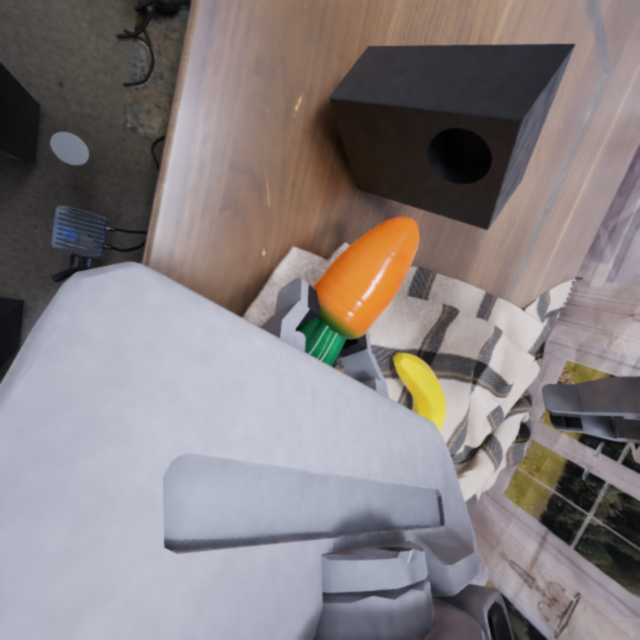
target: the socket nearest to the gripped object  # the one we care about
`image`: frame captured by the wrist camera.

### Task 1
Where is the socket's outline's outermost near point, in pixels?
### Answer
[475, 133]
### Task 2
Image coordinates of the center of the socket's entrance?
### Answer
[457, 158]
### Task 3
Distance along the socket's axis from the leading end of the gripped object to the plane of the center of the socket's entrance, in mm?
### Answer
29.7 mm
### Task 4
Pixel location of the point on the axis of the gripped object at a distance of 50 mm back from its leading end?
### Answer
[352, 293]
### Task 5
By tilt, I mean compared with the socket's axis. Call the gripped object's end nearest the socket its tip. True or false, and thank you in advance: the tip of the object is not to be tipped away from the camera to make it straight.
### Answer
False
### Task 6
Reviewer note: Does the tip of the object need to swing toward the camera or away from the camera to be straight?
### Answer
The tip needs to swing 11° away from the camera.
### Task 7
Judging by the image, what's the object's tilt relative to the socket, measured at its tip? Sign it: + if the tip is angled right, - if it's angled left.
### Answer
4°
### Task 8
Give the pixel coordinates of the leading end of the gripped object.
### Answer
[412, 220]
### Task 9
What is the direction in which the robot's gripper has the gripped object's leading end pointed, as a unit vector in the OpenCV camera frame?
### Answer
[0.63, -0.77, -0.12]
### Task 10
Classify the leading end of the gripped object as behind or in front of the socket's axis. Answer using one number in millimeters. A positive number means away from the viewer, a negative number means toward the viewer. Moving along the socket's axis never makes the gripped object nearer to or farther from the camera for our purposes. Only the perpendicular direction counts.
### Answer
+14.9
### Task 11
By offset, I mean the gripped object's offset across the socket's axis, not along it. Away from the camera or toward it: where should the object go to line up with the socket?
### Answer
Toward it
